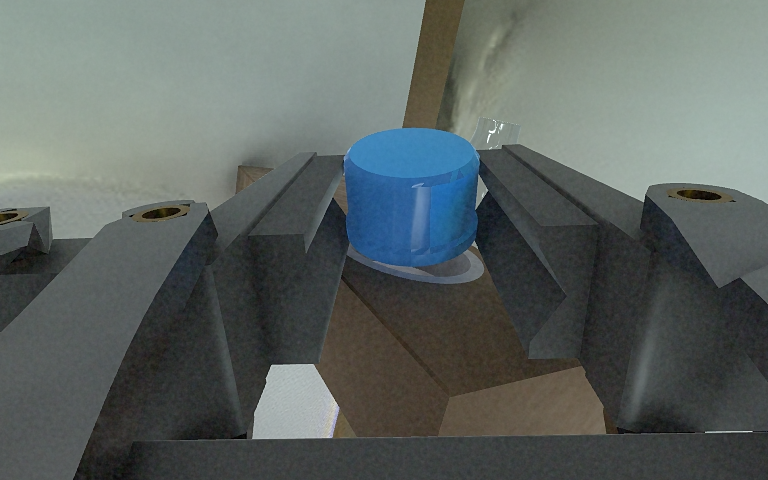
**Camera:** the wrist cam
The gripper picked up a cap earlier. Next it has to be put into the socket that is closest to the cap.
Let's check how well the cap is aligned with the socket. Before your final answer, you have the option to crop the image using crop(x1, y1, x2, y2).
crop(290, 100, 580, 390)
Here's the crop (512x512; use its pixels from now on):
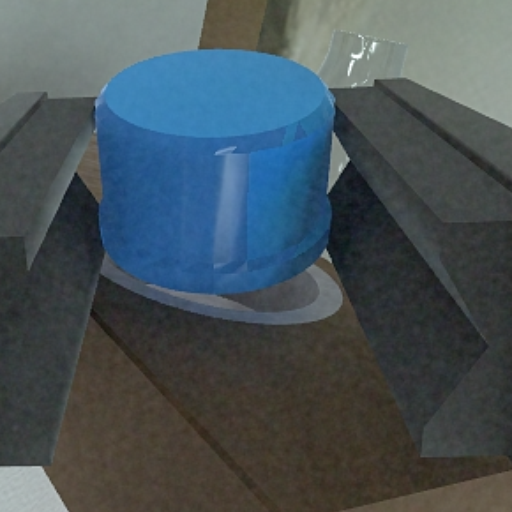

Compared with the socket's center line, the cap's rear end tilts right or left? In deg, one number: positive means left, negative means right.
11

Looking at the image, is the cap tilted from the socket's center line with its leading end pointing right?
yes

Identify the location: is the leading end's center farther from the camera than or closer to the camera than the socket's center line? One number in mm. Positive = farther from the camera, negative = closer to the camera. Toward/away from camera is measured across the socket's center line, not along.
-15.0

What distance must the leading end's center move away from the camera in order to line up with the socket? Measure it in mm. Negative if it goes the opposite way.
15.0

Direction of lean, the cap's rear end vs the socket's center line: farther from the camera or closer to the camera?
closer
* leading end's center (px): [213, 224]
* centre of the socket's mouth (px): [209, 262]
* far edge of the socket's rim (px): [216, 231]
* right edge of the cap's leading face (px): [329, 232]
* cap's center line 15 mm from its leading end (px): [213, 129]
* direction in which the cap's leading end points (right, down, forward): [0.04, 0.82, 0.57]
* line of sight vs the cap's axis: 57°
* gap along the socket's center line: 11.0 mm
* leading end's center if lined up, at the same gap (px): [224, 200]
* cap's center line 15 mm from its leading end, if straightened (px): [238, 122]
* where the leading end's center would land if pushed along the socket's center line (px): [197, 293]
